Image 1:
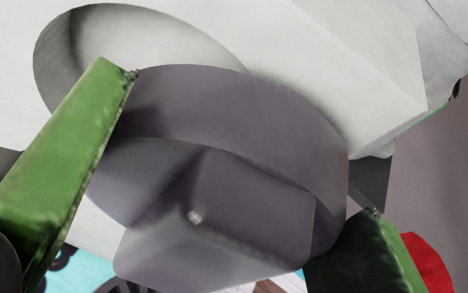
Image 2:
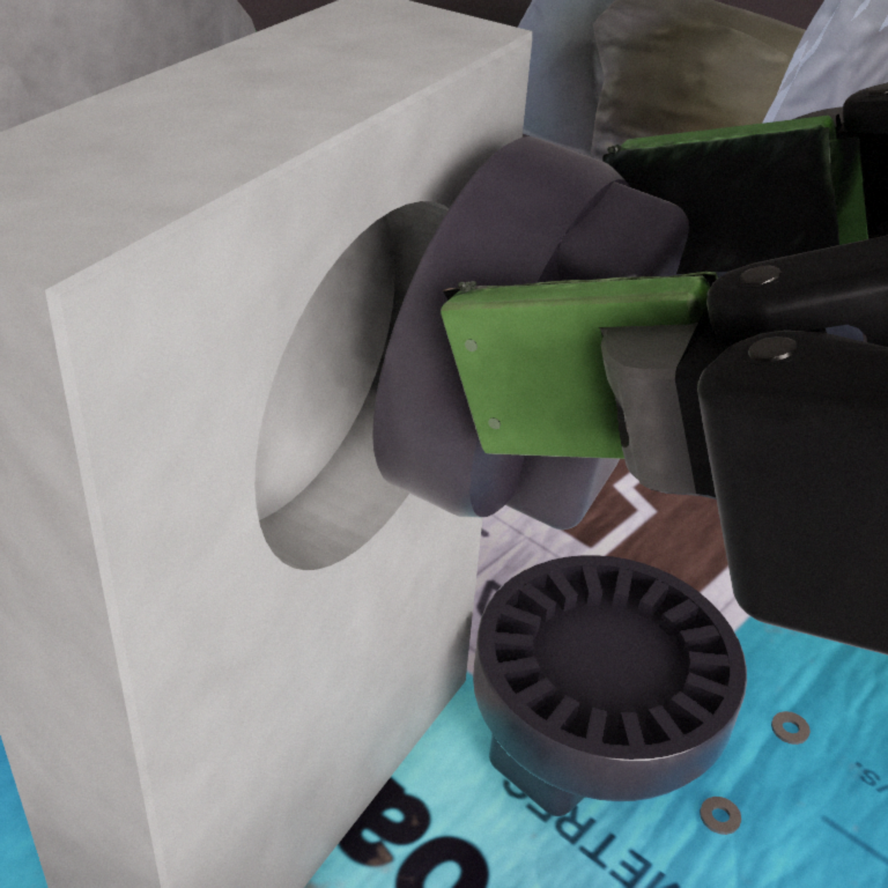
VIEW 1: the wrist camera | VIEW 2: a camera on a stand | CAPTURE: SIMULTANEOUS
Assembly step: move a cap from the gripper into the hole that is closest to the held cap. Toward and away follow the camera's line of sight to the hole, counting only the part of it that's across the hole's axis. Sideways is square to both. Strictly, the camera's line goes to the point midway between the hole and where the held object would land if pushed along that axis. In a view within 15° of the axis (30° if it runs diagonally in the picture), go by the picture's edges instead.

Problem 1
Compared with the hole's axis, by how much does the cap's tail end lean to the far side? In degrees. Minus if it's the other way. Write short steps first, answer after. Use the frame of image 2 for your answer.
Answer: If it were straight, the cap would be seen about 66° from end-on
It's seen about 72° from end-on
Its tail end leans 72 - 66 = 6° to the far side, so its leading end points to the near side
Final answer: 6
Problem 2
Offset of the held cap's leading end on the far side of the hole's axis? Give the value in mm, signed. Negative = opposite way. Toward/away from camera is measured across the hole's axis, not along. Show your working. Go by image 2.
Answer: Image 2: leading end at (468, 316), hole at (379, 392)
Image 1: leading end at (220, 156), hole at (152, 118)
Let g be the gap along the axis, d the offset away from image 2's camera, and s the offset downward in image 2
s ≈ -16.9 mm
In image 2 it looks 8.9 mm out along the axis: 0.89 g + 0.45 d + 0.02 s = 8.9
In image 1 it looks 18.8 mm across the axis (right is positive): 0.72 d - 0.69 s = 18.8
Solving: g = 5.4 mm, d = 9.9 mm
Final answer: 9.9
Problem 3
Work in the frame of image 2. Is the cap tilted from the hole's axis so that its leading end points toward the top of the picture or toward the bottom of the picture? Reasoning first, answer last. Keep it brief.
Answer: Leading end at (468, 316)
10 mm back along its center line: (520, 339)
If it were straight, that would be at (520, 336)
The difference has a component of 2.2 px toward the bottom of the picture
At about 6.09 px/mm, that's 2.2 / 6.09 = 0.4 mm
Its tail end leans asin(0.4 / 10) = 2° that way, so its leading end points toward the top of the picture
Final answer: Up
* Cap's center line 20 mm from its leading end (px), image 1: (198, 230)
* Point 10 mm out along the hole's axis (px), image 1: (138, 147)
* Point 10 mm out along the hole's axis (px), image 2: (431, 413)
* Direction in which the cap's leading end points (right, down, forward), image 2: [-0.87, -0.40, 0.28]
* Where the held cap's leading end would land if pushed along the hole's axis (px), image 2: (440, 306)
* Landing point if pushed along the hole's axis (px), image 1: (225, 140)
